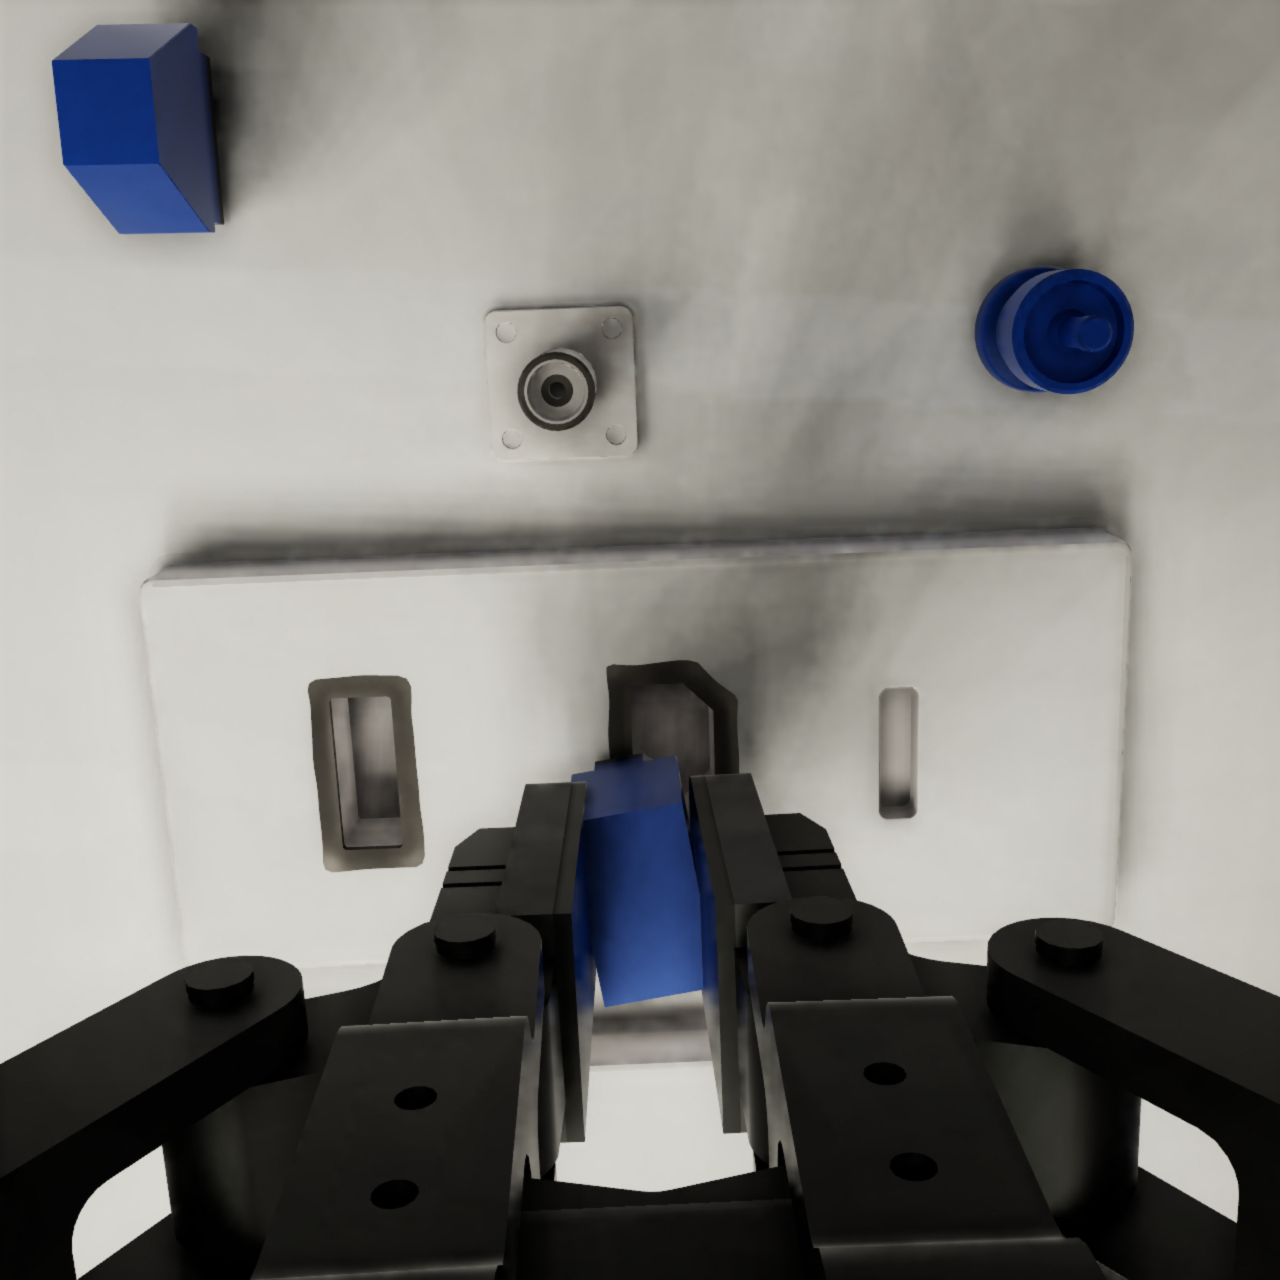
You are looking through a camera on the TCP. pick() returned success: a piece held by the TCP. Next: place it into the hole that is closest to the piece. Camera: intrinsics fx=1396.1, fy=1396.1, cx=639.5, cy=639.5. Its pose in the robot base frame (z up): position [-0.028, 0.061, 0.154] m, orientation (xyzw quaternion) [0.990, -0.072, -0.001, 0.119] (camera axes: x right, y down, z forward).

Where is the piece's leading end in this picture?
(639, 819)
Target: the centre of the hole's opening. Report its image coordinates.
(673, 758)
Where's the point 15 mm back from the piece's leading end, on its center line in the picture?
(641, 865)
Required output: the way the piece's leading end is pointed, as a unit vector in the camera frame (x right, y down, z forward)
[-0.01, -0.22, 0.98]
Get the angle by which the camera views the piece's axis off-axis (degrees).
20
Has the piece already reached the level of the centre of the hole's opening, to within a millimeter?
yes
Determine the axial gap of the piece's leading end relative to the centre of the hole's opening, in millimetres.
0.7
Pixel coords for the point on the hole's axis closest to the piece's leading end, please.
(673, 760)
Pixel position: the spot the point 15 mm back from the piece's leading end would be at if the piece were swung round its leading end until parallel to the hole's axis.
(641, 867)
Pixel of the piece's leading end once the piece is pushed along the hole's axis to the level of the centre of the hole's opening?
(639, 817)
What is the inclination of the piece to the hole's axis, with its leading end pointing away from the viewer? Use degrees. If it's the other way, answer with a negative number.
1
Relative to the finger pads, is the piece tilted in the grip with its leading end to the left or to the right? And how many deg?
0°
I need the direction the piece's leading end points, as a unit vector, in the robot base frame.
[0.00, -0.02, -1.00]
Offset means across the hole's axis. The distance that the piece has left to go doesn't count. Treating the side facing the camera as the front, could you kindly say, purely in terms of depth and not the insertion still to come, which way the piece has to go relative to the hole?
Toward the front
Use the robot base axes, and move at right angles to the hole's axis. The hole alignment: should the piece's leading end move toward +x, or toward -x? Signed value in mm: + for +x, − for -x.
5.1
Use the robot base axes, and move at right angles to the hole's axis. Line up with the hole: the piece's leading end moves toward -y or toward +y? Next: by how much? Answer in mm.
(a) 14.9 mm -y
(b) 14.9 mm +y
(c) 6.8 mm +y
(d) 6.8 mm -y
c
